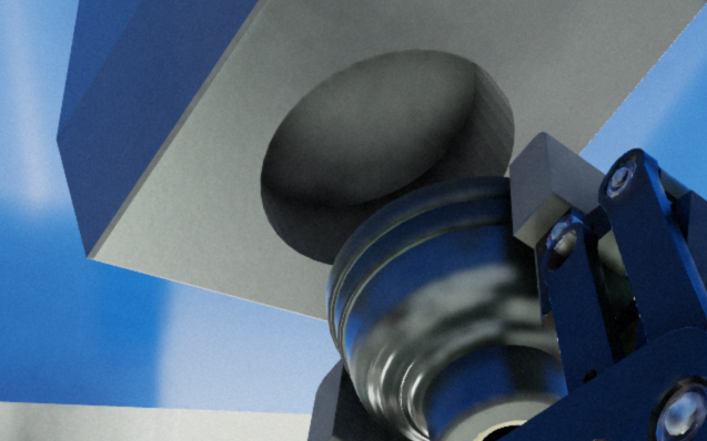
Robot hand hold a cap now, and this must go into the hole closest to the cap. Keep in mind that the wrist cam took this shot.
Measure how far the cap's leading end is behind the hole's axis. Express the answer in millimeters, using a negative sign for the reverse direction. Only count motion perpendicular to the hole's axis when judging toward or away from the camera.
-0.6
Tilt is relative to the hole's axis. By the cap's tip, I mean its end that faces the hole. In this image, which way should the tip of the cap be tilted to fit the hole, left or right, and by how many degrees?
Left, 10.7 degrees
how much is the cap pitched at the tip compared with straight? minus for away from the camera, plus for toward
-8.3°
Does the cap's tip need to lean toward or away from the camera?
It needs to lean toward the camera.
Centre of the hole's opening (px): [393, 166]
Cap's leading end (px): [467, 287]
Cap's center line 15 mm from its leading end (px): [486, 359]
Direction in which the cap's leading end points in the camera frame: [-0.22, -0.65, 0.73]
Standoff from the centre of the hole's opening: 31.2 mm
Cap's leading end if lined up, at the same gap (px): [466, 290]
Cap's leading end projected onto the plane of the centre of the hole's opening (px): [394, 162]
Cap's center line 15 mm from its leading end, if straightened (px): [510, 358]
